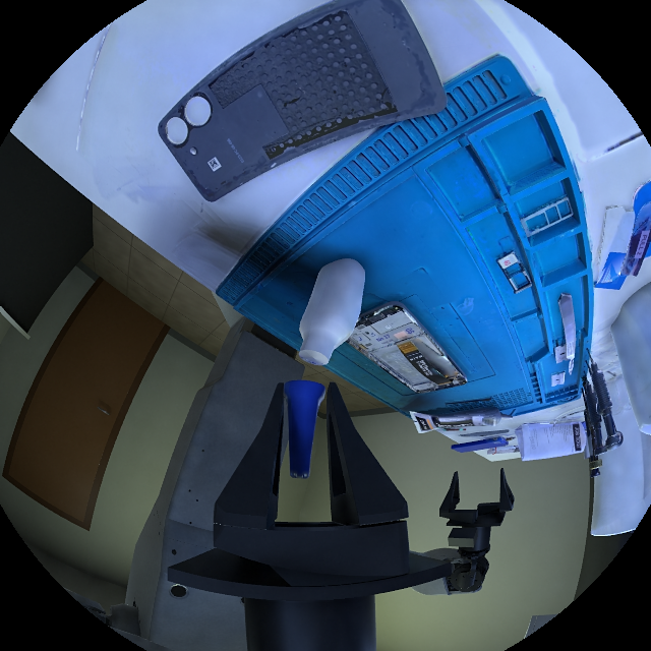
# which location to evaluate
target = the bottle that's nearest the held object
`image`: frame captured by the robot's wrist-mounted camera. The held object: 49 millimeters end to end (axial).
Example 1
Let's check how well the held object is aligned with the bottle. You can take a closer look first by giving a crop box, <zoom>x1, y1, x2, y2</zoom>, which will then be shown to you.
<zoom>180, 290, 390, 500</zoom>
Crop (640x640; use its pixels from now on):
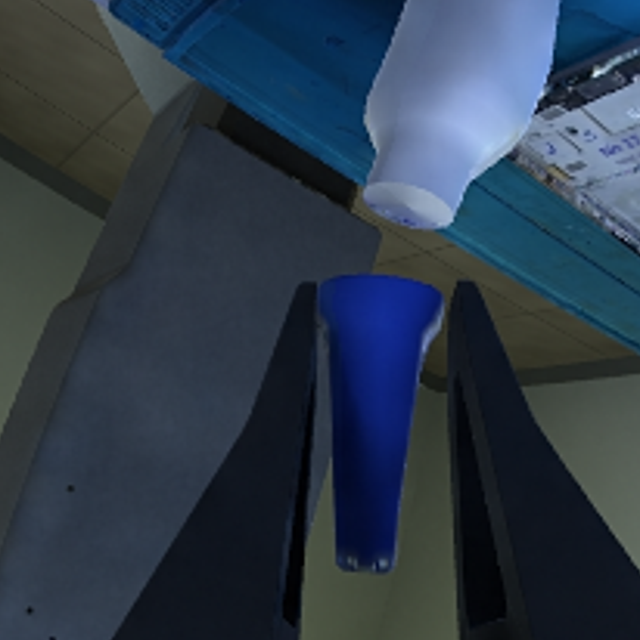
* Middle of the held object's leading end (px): (381,293)
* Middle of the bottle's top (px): (408,207)
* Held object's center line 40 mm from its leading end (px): (365,518)
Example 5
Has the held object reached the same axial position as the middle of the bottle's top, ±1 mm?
No
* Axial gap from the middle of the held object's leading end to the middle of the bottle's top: 18.5 mm
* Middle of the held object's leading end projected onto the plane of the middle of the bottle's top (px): (406,205)
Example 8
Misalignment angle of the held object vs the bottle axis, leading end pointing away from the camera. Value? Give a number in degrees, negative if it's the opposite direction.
-2
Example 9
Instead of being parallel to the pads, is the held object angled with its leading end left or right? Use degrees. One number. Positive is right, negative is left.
3
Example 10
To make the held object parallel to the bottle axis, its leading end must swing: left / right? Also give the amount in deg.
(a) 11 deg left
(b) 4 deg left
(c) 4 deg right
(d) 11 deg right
d
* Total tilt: 11 deg
